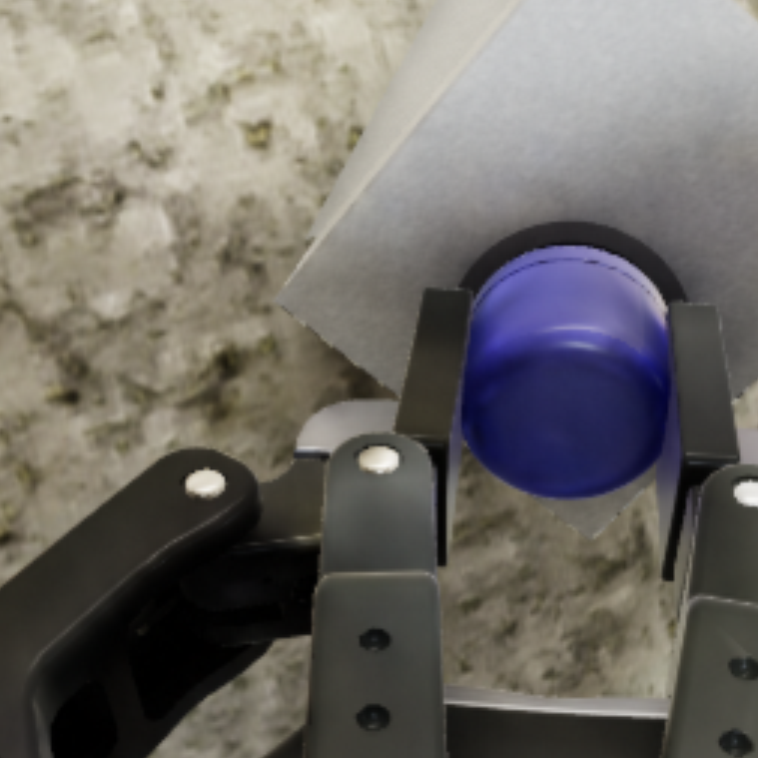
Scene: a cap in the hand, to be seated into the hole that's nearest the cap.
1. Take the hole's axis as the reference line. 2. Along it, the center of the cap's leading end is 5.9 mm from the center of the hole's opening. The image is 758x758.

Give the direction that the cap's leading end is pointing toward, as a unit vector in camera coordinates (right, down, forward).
[0.08, -0.52, 0.85]

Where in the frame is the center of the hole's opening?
(570, 339)

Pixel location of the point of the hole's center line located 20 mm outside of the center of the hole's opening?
(568, 394)

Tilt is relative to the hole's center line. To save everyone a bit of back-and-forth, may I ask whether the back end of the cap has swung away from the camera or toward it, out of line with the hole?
Away

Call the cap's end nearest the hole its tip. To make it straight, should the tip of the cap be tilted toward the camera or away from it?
The tip should be tilted 10° away from the camera.

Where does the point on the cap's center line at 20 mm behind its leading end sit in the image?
(566, 412)

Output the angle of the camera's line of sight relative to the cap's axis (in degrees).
32°

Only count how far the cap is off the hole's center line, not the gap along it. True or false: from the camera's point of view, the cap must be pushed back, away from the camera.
True

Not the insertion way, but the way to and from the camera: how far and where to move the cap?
3.3 mm farther from the camera

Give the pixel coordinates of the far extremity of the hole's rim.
(567, 430)

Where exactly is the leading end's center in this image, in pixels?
(569, 334)

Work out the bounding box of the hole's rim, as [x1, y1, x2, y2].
[468, 242, 672, 429]

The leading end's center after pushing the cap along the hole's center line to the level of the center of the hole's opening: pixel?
(569, 319)

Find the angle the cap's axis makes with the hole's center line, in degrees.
10°
